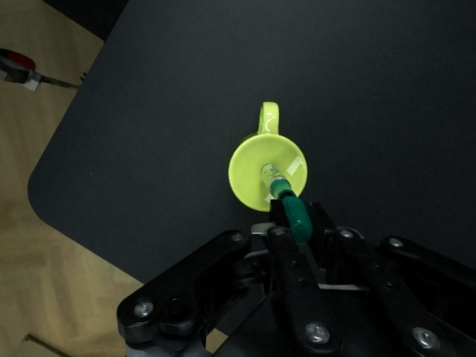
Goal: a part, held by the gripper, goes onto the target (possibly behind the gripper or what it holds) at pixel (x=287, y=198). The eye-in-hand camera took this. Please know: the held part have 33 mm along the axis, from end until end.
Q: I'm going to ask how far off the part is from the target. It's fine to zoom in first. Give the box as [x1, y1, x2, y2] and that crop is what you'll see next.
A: [240, 170, 340, 270]
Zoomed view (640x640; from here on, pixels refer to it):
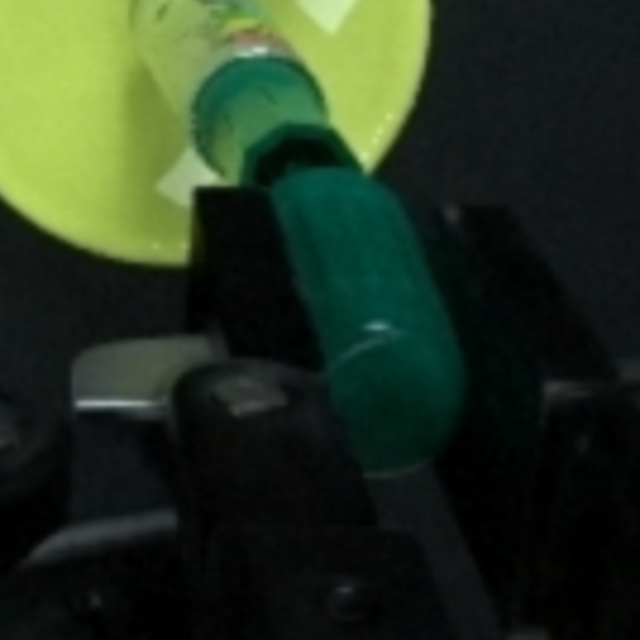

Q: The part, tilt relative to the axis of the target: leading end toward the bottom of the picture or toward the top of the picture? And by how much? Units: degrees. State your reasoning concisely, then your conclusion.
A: Leading end at (323, 248)
30 mm back along its center line: (375, 391)
If it were straight, that would be at (385, 351)
The difference has a component of 41.6 px toward the bottom of the picture
At about 11.71 px/mm, that's 41.6 / 11.71 = 3.6 mm
Its rear end leans asin(3.6 / 30) = 7° that way, so its leading end points toward the top of the picture
So: 7 degrees up

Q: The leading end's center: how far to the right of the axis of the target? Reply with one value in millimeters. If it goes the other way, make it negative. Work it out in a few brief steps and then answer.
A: Leading end at (323, 248), target at (300, 183)
Gap along the axis ≈ 6.2 mm
Pushed straight on, it lands at (312, 231)
Its miss has a component of 14.0 px right
Scale that way ≈ 9.93 px/mm
Offset = 14.0 / 9.93 = 1.4 mm
So: 1.4

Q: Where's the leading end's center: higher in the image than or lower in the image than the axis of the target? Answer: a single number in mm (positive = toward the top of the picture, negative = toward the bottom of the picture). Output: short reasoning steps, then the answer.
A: Leading end at (323, 248), target at (300, 183)
Gap along the axis ≈ 6.2 mm
Pushed straight on, it lands at (312, 231)
Its miss has a component of 48.0 px toward the bottom of the picture
Scale that way ≈ 9.61 px/mm
Offset = 48.0 / 9.61 = 5.0 mm
So: -5.0

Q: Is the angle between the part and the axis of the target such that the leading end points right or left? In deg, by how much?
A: 1 degree right

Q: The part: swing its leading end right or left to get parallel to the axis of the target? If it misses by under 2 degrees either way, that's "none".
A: none
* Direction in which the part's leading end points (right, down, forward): [0.04, -0.29, 0.96]
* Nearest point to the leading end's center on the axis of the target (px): (310, 199)
